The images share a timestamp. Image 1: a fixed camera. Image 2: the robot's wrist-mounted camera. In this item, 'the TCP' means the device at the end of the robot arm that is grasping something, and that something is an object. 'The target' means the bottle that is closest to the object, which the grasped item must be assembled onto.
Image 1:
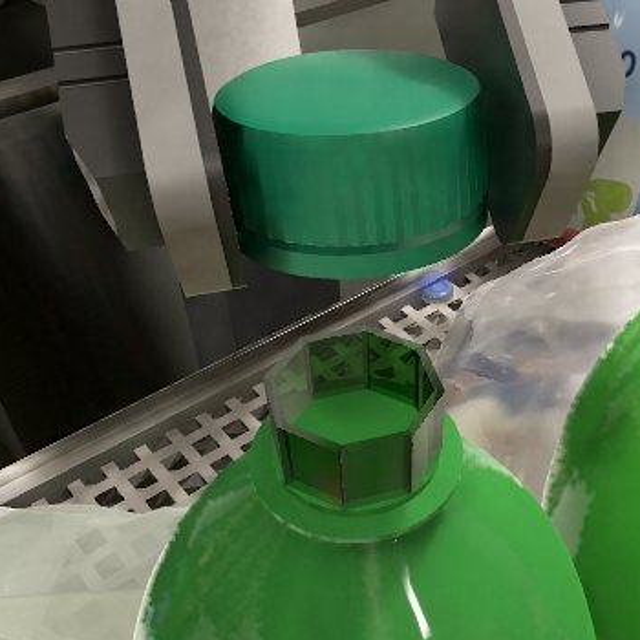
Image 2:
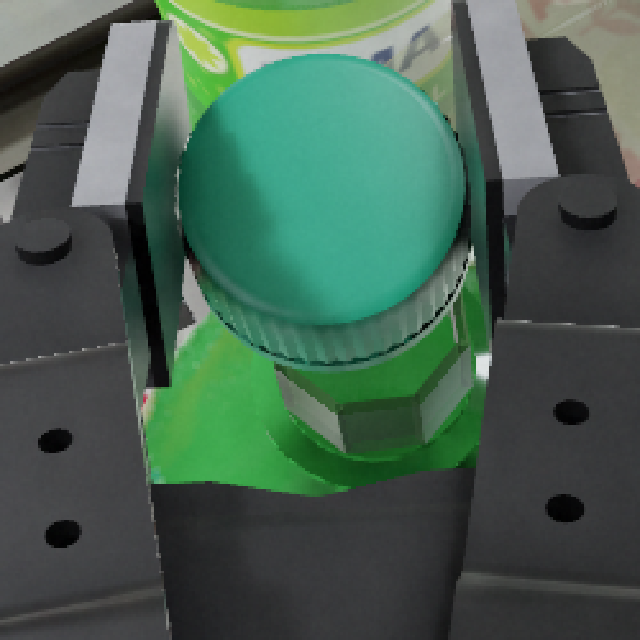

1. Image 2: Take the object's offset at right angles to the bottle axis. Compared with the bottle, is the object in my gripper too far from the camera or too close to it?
It's too close to the camera.
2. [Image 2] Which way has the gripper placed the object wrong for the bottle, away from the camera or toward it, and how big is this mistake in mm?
Toward the camera, 1.8 mm.
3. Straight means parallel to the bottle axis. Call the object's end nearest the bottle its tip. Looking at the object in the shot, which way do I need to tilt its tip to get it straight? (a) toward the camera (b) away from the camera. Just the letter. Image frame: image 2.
a
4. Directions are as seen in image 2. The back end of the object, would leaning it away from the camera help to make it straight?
Yes
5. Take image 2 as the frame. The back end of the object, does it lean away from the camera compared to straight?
No
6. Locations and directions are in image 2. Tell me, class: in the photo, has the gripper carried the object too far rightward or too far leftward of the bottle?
It has carried it too far leftward.
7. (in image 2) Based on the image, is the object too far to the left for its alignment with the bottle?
Yes
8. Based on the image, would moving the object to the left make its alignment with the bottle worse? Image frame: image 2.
Yes
